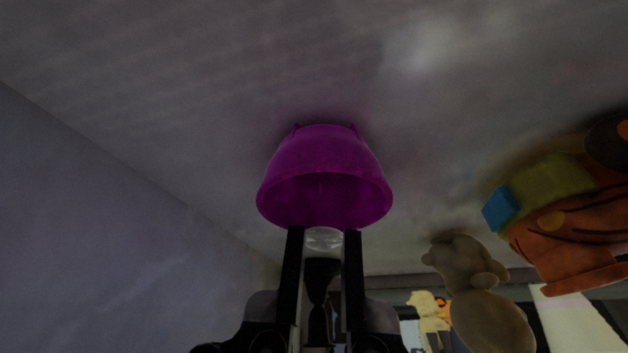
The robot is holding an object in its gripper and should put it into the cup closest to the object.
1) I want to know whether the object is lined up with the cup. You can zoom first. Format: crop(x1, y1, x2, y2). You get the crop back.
crop(230, 90, 480, 340)
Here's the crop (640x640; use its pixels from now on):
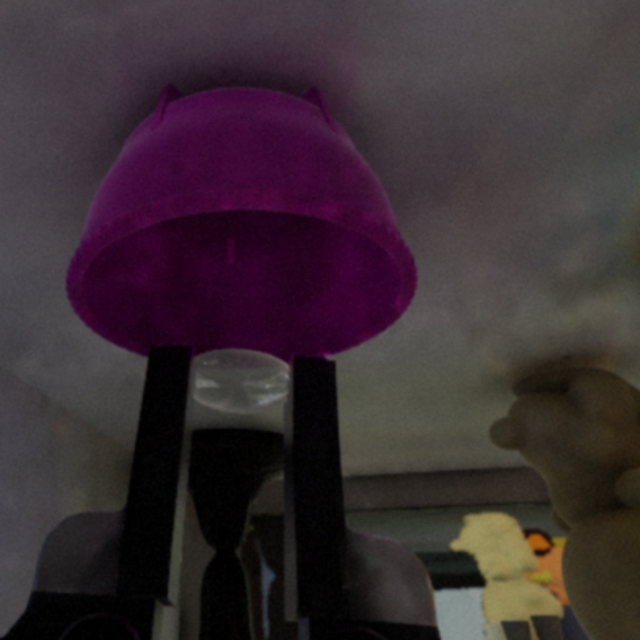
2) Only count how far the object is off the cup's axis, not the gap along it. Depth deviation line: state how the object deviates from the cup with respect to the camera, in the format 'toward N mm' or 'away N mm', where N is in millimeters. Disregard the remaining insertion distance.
away 15 mm
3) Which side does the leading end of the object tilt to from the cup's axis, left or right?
Right
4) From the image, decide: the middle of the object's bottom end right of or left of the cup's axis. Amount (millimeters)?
0 mm
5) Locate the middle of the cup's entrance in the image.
[240, 306]
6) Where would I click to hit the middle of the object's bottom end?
[239, 367]
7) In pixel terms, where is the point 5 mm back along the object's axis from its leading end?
[238, 393]
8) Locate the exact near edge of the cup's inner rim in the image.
[238, 211]
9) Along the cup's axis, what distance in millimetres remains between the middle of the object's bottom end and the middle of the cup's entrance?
5 mm
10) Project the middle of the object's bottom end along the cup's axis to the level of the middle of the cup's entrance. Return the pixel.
[238, 343]
